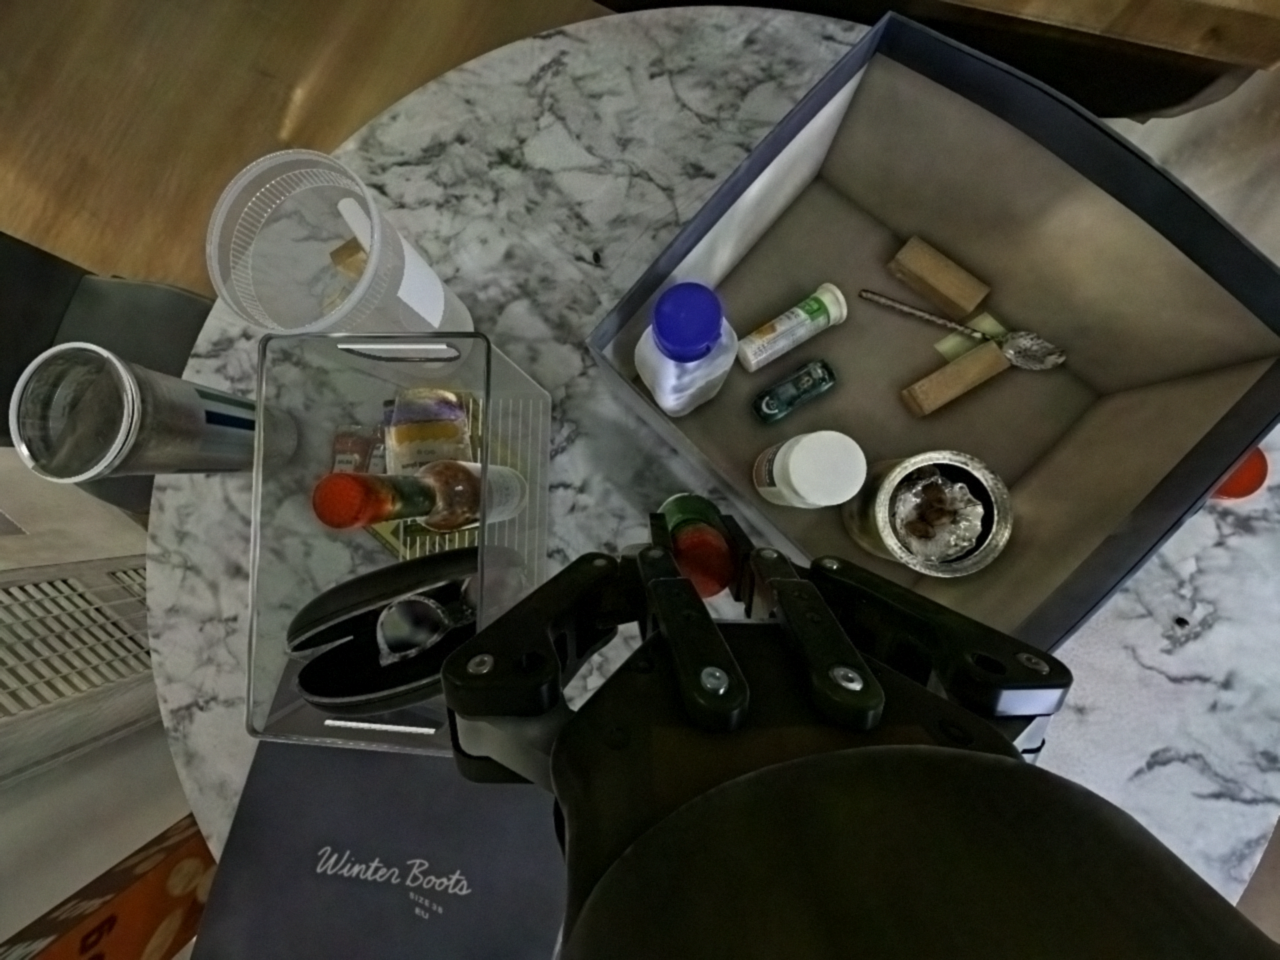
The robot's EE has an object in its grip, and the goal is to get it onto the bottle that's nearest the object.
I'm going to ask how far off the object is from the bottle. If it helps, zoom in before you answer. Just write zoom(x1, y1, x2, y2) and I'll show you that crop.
zoom(650, 490, 750, 590)
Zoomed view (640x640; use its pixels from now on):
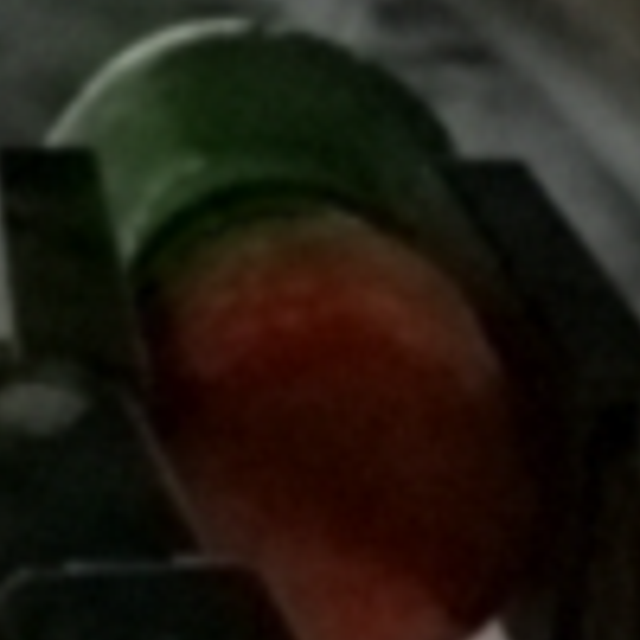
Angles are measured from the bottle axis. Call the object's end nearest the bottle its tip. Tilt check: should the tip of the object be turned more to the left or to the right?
right
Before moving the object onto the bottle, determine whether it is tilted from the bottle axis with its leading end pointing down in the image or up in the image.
up
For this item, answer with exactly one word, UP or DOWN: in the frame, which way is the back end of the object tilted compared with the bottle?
DOWN
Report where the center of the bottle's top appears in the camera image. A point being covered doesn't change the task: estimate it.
[287, 377]
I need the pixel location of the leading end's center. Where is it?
[289, 395]
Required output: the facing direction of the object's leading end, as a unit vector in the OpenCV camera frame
[-0.04, -0.30, 0.95]
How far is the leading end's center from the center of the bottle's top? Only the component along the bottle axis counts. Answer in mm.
Can't tell exactly when looking along the axis: roughly 0 to 11 mm. A look from the side would settle it.
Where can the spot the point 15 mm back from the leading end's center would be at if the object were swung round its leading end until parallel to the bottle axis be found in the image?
[302, 435]
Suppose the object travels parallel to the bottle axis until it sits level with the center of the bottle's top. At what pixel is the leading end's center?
[283, 377]
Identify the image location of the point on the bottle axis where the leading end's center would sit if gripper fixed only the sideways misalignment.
[293, 395]
